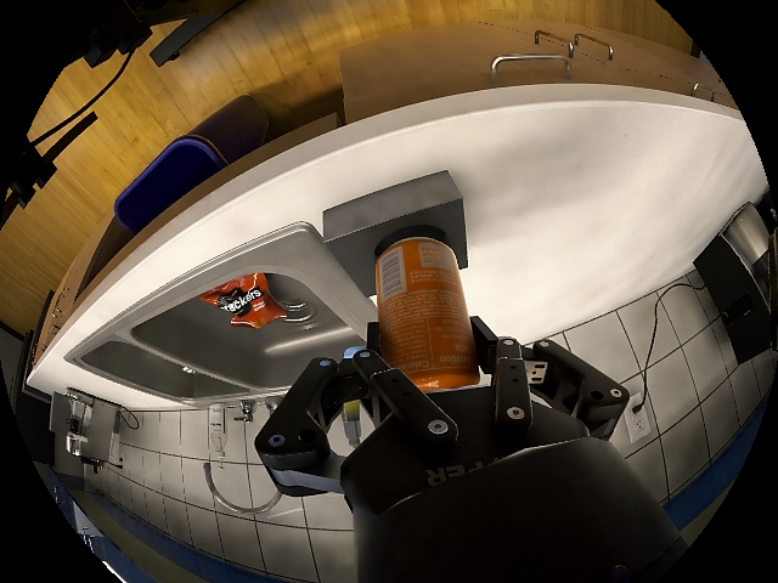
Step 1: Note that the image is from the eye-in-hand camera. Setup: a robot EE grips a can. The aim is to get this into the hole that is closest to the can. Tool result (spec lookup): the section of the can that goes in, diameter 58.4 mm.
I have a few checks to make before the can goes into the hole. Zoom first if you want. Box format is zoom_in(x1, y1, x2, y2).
zoom_in(290, 190, 590, 490)
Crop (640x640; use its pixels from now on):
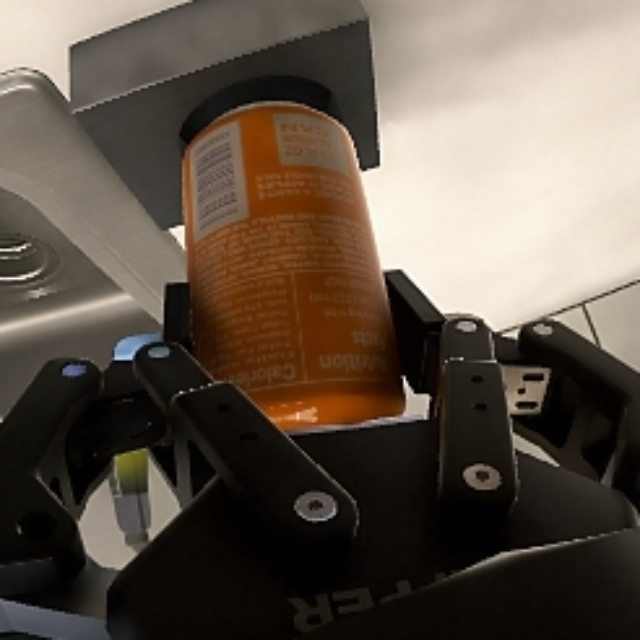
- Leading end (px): [266, 146]
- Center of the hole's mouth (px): [261, 135]
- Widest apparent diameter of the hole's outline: 169 px
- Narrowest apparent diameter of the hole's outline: 104 px
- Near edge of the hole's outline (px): [245, 79]
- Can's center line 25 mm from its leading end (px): [275, 208]
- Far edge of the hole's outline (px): [274, 180]
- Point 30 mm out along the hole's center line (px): [281, 206]
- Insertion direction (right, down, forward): [-0.17, -0.84, 0.52]
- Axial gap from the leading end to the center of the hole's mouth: 5 mm
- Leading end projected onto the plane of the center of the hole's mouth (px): [263, 134]
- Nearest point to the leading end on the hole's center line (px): [264, 147]

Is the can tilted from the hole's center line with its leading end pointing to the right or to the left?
Right
